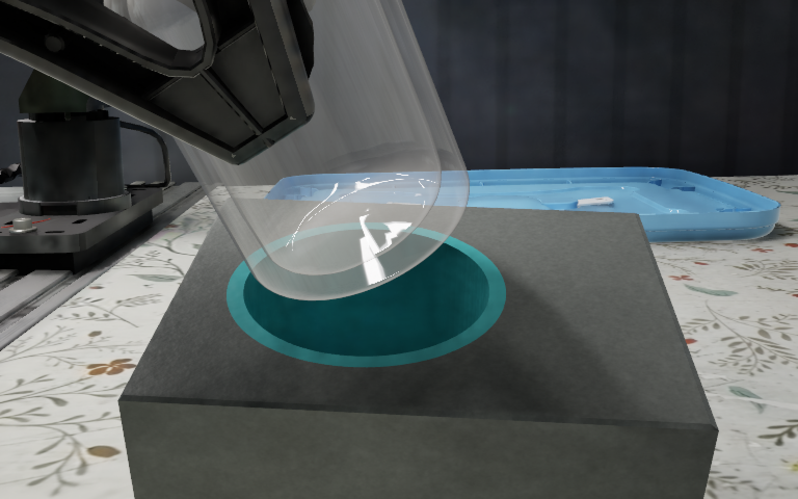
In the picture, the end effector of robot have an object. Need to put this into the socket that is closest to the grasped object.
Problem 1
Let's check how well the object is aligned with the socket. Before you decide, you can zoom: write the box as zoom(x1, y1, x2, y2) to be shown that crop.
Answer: zoom(90, 79, 510, 499)
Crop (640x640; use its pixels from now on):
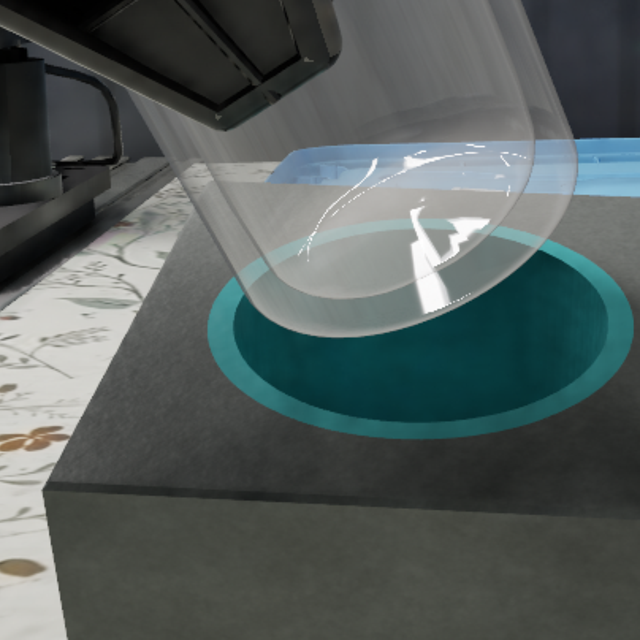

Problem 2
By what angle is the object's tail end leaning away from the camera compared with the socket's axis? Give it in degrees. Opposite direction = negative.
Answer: -5

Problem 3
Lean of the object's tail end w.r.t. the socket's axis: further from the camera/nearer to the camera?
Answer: Nearer

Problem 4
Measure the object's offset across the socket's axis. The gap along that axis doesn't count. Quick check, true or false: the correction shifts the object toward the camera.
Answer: True
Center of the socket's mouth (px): [421, 314]
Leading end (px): [419, 235]
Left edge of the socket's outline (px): [233, 316]
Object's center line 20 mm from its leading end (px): [352, 96]
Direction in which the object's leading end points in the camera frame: [0.36, 0.78, 0.52]
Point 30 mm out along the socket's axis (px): [420, 78]
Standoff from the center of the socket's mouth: 8 mm
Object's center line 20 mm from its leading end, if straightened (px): [418, 78]
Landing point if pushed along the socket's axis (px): [420, 294]
